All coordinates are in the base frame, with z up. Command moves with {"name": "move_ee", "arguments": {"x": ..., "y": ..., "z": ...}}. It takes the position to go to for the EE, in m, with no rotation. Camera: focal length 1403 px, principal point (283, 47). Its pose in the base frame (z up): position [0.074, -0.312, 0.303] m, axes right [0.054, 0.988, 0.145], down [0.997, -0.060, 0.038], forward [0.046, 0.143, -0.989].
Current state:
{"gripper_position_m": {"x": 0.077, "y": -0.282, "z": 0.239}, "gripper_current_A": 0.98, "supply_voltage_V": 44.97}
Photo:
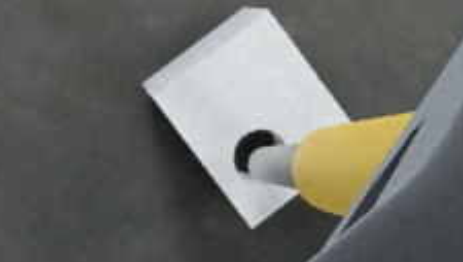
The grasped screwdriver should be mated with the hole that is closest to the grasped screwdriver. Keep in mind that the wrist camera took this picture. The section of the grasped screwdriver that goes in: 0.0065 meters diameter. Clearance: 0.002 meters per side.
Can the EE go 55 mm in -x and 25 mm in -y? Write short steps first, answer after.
Now at {"x": 0.077, "y": -0.282, "z": 0.239}
Move by {"x": -0.055, "y": -0.025, "z": 0.000}
x: 0.077 - 0.055 = 0.022
y: -0.282 - 0.025 = -0.307
z: 0.239 + 0.000 = 0.239
=> {"name": "move_ee", "arguments": {"x": 0.022, "y": -0.307, "z": 0.239}}
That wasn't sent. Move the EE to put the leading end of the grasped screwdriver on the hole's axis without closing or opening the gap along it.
{"name": "move_ee", "arguments": {"x": 0.077, "y": -0.282, "z": 0.239}}
